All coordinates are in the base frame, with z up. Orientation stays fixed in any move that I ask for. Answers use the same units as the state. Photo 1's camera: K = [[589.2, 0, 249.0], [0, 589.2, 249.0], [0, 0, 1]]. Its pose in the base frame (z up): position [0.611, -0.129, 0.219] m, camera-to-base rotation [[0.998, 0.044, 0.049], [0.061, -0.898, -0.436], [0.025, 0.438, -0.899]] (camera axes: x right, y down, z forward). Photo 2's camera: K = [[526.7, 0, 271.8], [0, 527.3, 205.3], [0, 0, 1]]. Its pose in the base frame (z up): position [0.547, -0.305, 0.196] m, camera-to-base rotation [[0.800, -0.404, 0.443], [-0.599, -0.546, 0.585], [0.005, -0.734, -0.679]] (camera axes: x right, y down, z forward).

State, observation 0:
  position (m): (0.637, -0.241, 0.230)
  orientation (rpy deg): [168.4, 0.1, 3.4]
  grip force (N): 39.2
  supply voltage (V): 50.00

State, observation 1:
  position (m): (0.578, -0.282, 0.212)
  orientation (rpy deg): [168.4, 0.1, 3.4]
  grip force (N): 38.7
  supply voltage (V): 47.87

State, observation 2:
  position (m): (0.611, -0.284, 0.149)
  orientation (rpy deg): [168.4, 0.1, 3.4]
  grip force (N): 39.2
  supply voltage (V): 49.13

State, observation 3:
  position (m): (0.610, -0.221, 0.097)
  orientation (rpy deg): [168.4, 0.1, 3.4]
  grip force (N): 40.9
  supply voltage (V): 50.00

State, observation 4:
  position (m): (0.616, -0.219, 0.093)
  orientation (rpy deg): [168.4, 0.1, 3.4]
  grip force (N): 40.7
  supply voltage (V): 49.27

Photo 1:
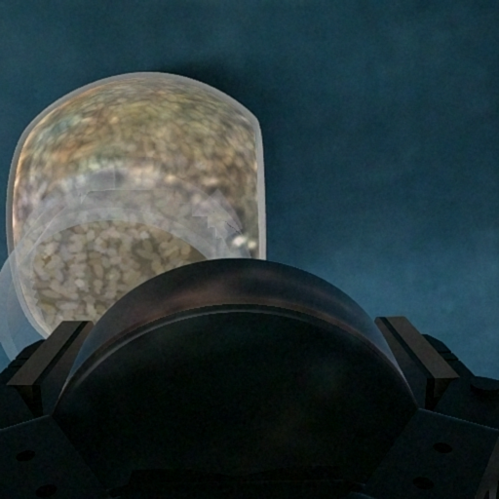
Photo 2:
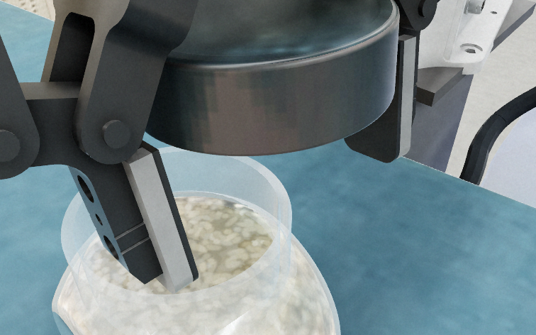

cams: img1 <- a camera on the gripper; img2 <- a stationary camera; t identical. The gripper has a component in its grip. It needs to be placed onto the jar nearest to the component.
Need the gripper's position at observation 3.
(0.610, -0.221, 0.097)
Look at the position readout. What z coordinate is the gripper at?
0.093
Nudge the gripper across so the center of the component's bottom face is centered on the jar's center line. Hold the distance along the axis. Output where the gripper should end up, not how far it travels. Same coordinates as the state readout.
(0.589, -0.218, 0.093)
